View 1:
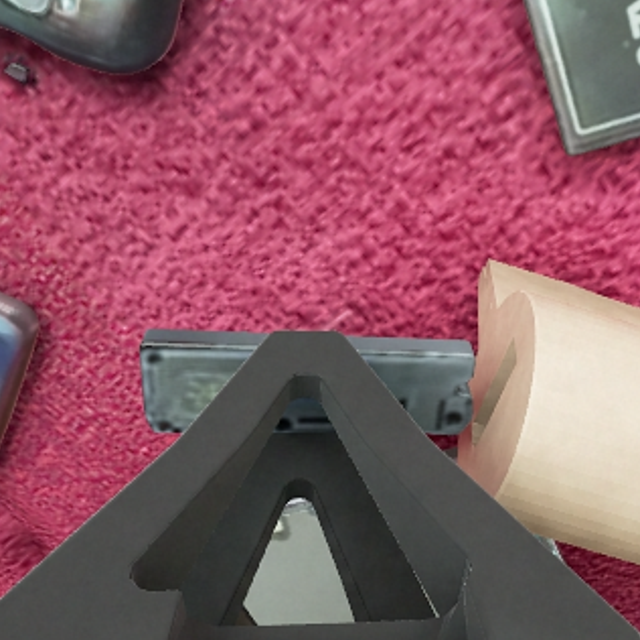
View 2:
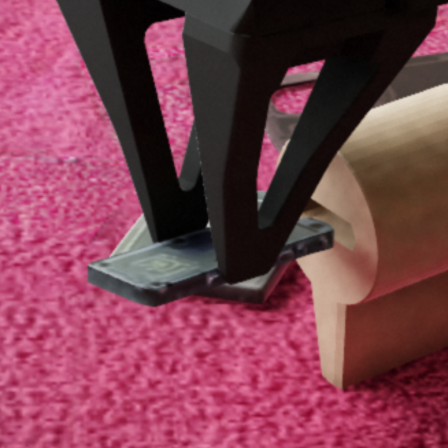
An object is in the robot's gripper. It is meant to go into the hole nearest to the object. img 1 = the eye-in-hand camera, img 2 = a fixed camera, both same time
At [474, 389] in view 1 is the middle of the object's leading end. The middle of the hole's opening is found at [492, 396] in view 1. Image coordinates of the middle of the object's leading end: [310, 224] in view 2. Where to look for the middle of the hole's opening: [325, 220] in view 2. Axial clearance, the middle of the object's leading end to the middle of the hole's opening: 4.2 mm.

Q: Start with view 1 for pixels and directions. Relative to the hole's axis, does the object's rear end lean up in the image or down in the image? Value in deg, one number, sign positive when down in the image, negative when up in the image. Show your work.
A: Leading end at [474, 389]
50 mm back along its center line: [227, 385]
If it were straight, that would be at [241, 319]
The difference has a component of 67.5 px down in the image
At about 5.25 px/mm, that's 67.5 / 5.25 = 12.9 mm
Its rear end leans asin(12.9 / 50) = 15° that way, so its leading end points up in the image
=> 15

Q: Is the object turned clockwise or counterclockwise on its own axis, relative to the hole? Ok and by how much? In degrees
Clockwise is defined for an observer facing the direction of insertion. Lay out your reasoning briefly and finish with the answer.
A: Across its leading end, its midline runs from [468, 423] to [480, 352]
Matched to the hole, that would run from [468, 422] to [481, 354]
So it's rolled about 2° counterclockwise
=> counterclockwise, 2°

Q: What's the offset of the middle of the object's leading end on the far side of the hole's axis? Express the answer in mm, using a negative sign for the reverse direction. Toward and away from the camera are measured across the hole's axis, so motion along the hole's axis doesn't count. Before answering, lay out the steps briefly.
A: View 1: leading end at [474, 389], hole at [492, 396]
View 2: leading end at [310, 224], hole at [325, 220]
Let g be the gap along the axis, d the offset away from view 1's camera, and s the offset downward in view 1
s ≈ -0.3 mm
In view 1 it looks 3.9 mm out along the axis: 0.96 g + 0.28 d = 3.9
In view 2 it looks -0.3 mm across the axis (down is positive): 1.0 d - 0.1 s = -0.3
Solving: g = 4.2 mm, d = -0.3 mm
=> -0.3

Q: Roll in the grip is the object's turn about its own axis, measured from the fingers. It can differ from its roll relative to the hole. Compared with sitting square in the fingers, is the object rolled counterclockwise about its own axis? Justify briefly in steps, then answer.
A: Across its leading end, its midline runs from [468, 423] to [480, 352]
Square in the fingers, that would run from [467, 421] to [481, 354]
So it's rolled about 4° counterclockwise
=> yes
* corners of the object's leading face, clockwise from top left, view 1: [478, 345], [483, 360], [470, 431], [466, 415]
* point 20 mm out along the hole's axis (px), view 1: [400, 368]
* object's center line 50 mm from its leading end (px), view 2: [168, 270]
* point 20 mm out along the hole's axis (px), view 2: [259, 244]
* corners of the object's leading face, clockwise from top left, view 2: [284, 205], [338, 226], [336, 243], [283, 222]
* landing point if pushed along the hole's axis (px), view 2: [324, 219]
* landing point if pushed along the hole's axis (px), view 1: [493, 394]

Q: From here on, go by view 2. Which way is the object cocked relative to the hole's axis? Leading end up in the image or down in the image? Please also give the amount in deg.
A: down, 1°

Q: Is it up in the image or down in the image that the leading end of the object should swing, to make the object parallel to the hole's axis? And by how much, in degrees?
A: up, 1°

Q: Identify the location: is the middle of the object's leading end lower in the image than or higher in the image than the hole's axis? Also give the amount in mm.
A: higher, 0.3 mm
